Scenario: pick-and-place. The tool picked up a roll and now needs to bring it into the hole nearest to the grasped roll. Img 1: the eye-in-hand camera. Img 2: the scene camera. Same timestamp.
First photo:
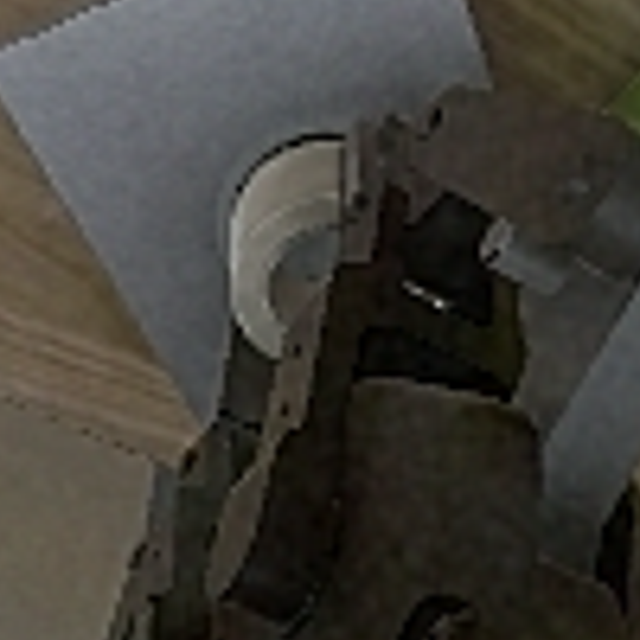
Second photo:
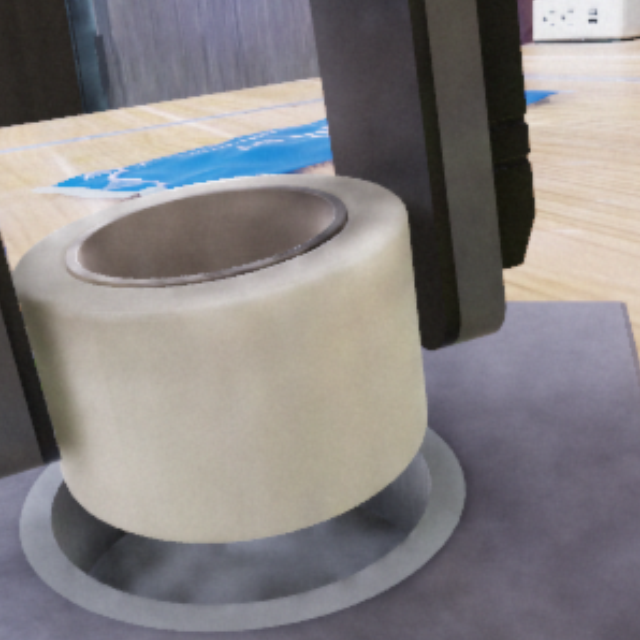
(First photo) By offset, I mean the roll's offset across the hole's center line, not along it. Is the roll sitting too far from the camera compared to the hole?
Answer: No

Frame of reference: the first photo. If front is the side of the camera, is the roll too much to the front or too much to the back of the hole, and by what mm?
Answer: Too much to the front, 1.9 mm.

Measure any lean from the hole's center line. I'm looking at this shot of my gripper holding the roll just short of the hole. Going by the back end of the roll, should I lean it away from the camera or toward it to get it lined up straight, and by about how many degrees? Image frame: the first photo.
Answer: Toward the camera, 5°
